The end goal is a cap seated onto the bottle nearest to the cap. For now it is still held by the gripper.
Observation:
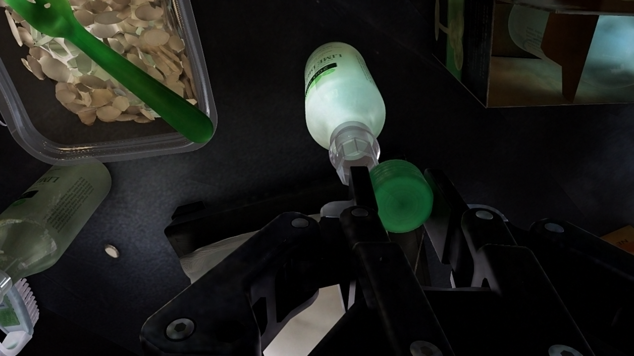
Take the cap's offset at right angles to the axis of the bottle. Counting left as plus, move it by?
12 mm
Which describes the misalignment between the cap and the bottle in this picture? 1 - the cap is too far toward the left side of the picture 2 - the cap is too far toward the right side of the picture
2
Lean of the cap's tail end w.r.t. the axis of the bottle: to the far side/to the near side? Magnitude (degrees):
near side, 10 degrees
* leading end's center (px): (393, 187)
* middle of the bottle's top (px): (358, 169)
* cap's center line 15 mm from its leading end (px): (400, 201)
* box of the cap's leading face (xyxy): [363, 158, 423, 214]
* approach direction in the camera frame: [-0.03, -0.51, 0.86]
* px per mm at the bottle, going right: 2.2
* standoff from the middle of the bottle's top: 20 mm
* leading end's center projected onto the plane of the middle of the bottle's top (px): (384, 163)
